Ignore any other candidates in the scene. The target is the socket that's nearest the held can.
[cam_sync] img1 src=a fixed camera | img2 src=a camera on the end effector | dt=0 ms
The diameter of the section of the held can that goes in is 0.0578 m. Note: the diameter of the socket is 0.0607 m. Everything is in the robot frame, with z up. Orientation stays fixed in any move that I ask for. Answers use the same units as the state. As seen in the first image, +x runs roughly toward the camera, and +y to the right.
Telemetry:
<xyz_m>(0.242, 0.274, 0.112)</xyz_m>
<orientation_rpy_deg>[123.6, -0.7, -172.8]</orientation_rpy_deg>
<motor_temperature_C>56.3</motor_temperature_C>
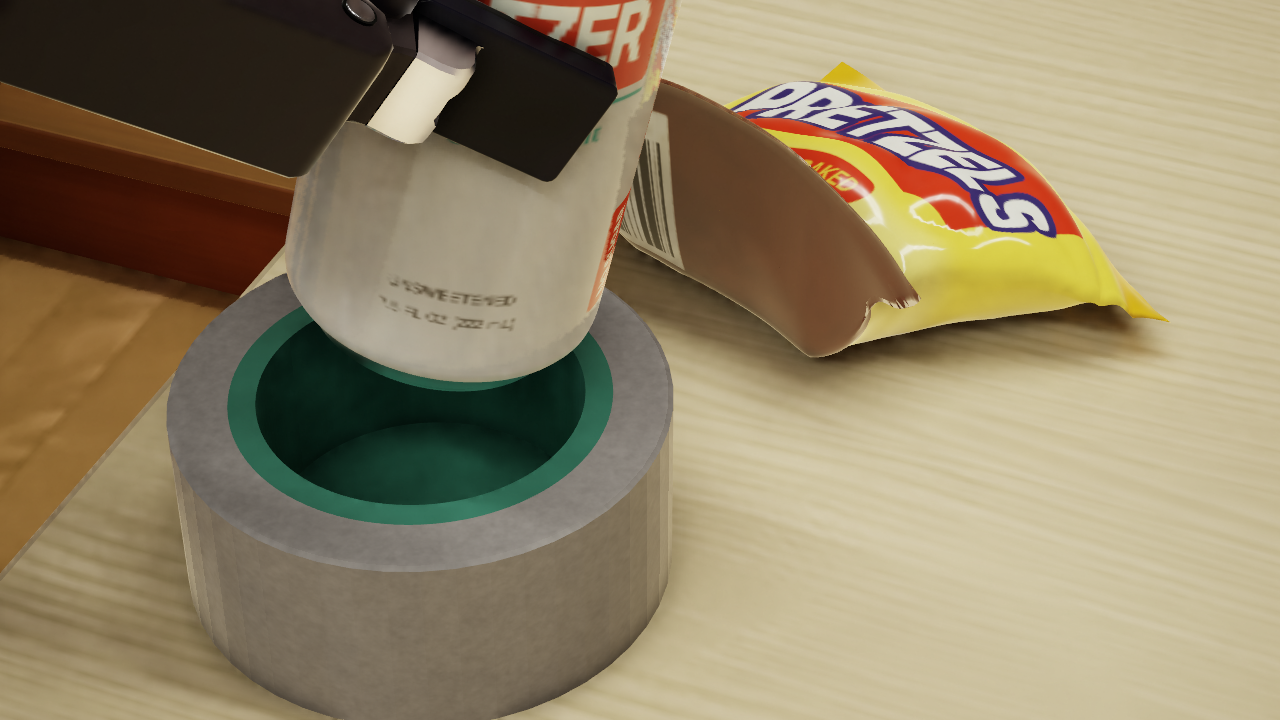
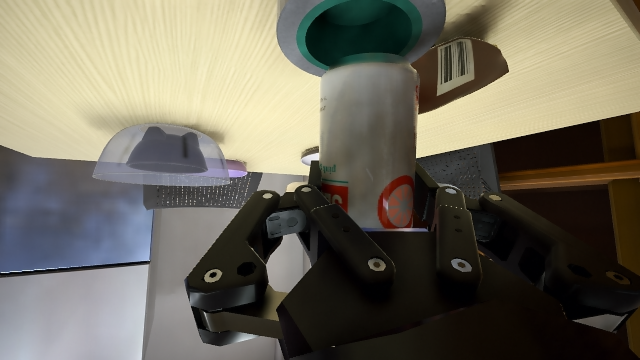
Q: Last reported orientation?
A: [123.6, -0.7, -172.8]

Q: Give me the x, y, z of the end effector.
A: (0.242, 0.274, 0.112)
